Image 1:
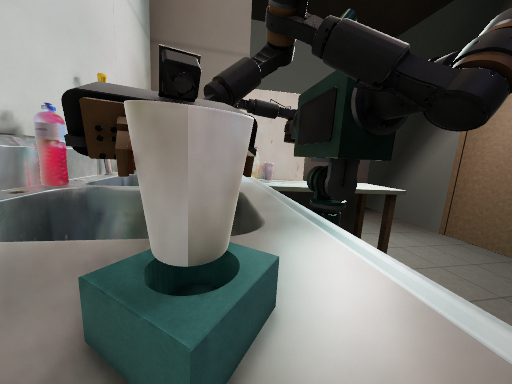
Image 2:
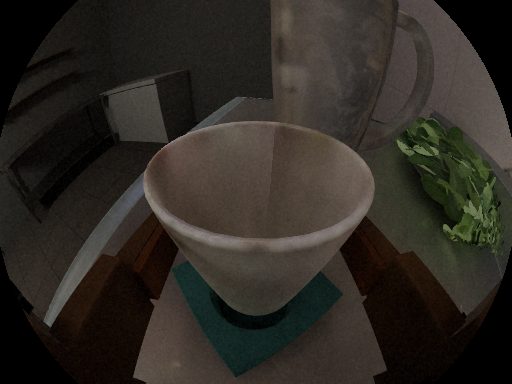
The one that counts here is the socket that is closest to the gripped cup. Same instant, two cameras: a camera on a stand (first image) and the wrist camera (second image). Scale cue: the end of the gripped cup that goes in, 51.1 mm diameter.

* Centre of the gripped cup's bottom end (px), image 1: [191, 244]
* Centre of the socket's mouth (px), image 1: [194, 265]
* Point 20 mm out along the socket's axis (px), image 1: [194, 235]
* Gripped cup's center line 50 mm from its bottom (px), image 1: [193, 162]
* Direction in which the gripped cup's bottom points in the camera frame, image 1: [-0.10, 0.96, 0.26]
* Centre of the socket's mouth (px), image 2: [253, 286]
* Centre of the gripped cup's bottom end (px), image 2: [256, 279]
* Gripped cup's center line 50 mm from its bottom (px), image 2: [258, 218]
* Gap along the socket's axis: 14.1 mm
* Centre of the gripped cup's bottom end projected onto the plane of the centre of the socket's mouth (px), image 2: [255, 286]
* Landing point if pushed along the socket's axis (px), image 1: [191, 266]
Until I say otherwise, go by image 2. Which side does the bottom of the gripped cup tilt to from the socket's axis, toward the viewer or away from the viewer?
Toward
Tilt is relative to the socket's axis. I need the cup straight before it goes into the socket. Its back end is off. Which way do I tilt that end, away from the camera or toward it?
Toward the camera.
